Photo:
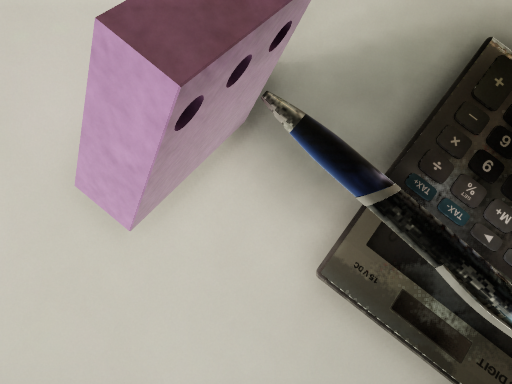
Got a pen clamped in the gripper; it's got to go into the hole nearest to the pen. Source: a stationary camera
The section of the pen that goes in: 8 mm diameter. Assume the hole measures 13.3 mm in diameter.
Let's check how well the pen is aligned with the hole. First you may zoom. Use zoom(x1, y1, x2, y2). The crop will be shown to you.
zoom(190, 20, 340, 170)
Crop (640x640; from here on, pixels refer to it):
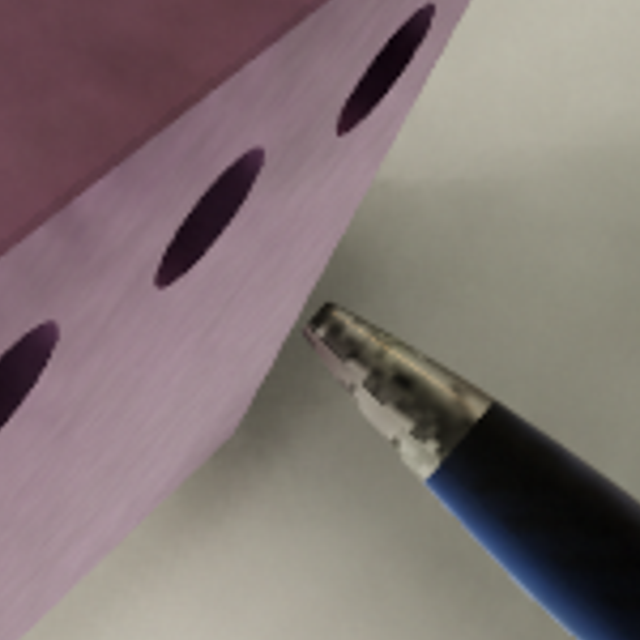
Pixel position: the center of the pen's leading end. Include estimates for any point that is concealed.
x=315, y=316
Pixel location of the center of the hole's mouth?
x=209, y=218
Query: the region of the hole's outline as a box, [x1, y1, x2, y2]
[154, 147, 264, 288]
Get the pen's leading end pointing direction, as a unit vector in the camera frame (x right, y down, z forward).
[-0.76, -0.65, -0.06]
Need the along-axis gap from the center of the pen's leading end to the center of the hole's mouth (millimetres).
11.4
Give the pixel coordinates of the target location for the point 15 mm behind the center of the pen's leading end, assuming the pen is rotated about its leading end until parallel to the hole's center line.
x=468, y=439
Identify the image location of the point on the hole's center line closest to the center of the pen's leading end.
x=324, y=310
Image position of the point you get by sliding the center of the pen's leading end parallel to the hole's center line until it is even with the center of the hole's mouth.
x=199, y=223
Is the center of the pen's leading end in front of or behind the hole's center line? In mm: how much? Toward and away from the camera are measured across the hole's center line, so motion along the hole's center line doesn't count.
1.8 mm in front
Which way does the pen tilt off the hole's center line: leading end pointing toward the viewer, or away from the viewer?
Toward
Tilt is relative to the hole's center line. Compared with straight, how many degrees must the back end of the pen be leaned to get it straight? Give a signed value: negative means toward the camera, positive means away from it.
-6°
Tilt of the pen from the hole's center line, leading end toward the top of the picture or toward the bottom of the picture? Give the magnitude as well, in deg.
2 degrees up
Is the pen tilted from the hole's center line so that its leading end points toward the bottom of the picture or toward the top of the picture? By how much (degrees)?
2 degrees up
